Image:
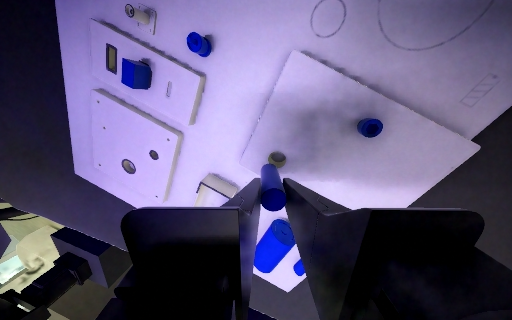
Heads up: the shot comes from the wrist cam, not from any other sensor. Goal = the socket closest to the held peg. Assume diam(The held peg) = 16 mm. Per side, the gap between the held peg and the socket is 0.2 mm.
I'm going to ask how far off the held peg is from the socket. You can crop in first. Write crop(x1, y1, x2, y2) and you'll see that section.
crop(200, 130, 300, 230)
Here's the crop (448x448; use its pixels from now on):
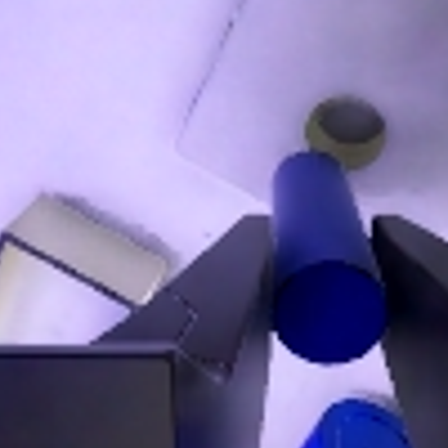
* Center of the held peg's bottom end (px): (309, 186)
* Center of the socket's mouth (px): (345, 134)
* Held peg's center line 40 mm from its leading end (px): (324, 281)
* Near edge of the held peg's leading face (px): (319, 150)
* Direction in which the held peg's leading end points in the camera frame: [0.03, -0.28, 0.96]
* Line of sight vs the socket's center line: 23°
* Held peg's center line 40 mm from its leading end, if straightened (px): (271, 302)
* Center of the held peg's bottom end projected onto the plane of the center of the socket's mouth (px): (315, 168)
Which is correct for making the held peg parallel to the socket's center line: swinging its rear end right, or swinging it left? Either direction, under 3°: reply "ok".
Left
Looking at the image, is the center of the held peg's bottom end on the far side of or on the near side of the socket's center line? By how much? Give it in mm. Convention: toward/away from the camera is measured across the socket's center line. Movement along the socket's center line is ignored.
Far side, 10 mm
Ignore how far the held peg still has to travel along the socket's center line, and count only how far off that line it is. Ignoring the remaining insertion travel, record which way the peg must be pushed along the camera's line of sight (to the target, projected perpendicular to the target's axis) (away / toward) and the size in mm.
Toward, 10 mm
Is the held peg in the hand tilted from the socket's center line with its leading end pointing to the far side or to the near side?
Far side
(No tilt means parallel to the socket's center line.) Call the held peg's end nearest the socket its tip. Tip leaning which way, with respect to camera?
Away from the camera.
